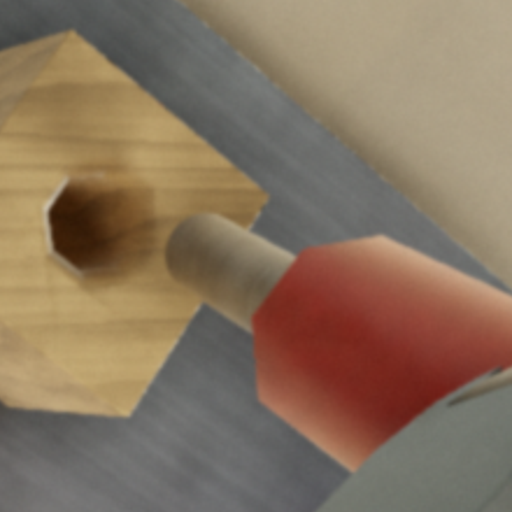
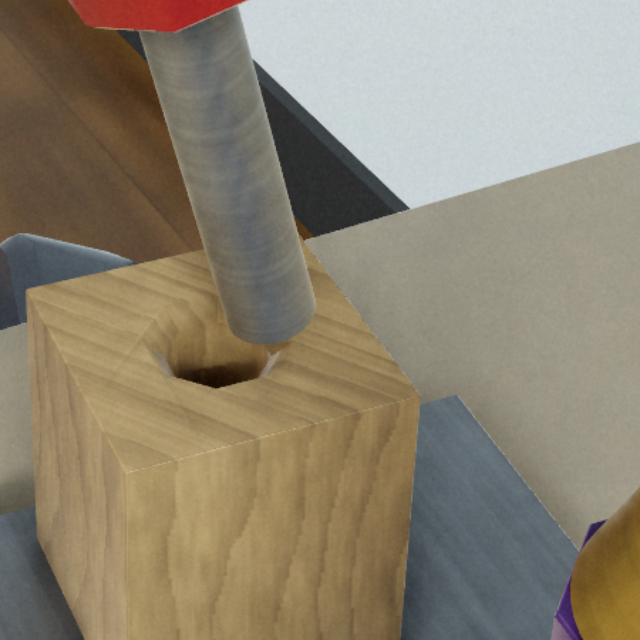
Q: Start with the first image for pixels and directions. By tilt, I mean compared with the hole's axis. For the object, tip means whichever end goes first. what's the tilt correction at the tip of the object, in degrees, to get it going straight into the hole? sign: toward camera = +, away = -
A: +9°
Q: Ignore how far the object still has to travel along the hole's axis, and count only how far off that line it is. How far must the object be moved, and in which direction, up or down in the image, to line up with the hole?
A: 4 mm up
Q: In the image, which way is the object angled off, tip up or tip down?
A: Tip up
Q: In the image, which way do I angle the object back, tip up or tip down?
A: Tip down
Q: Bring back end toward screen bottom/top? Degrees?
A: Toward screen top, 12°
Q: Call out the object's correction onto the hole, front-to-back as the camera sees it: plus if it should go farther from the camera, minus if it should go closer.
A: -8 mm
